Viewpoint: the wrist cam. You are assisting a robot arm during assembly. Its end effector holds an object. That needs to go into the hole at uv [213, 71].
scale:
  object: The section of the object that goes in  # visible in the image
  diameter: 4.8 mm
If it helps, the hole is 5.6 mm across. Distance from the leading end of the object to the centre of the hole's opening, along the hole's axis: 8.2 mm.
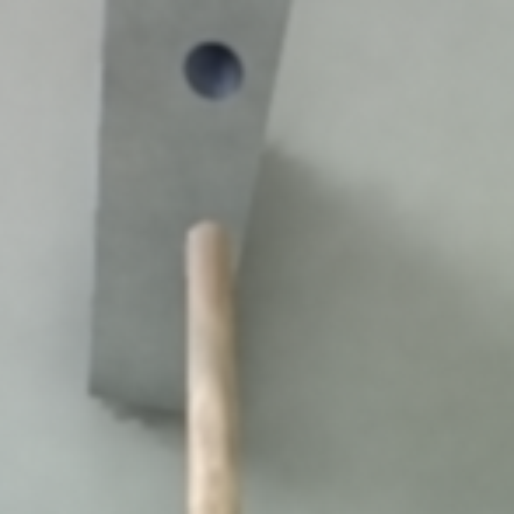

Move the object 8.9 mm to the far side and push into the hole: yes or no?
No. That move goes the wrong way. Tilt the object's back end 4 degrees left, pivoting on its leading end. Shift the object 8.9 mm to the near side. Then guide it straight in.
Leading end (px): [208, 237]
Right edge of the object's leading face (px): [230, 238]
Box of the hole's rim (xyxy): [182, 41, 243, 100]
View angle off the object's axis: 51 degrees
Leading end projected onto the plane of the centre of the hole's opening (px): [212, 157]
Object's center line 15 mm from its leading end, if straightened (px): [203, 383]
